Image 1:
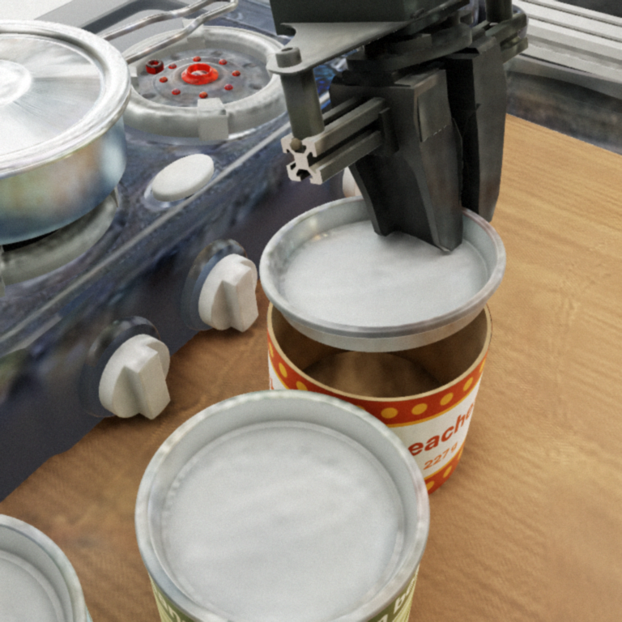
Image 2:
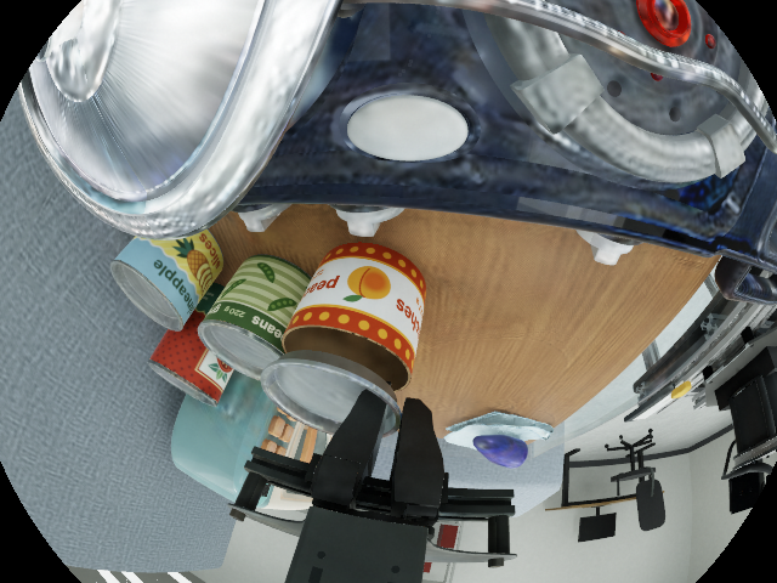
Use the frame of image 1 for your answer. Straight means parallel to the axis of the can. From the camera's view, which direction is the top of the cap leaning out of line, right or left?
Left
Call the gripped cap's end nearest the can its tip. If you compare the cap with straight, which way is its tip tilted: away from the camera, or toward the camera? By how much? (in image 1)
Toward the camera, 6.0 degrees
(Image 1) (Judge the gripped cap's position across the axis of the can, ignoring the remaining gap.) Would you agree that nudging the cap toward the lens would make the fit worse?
Yes
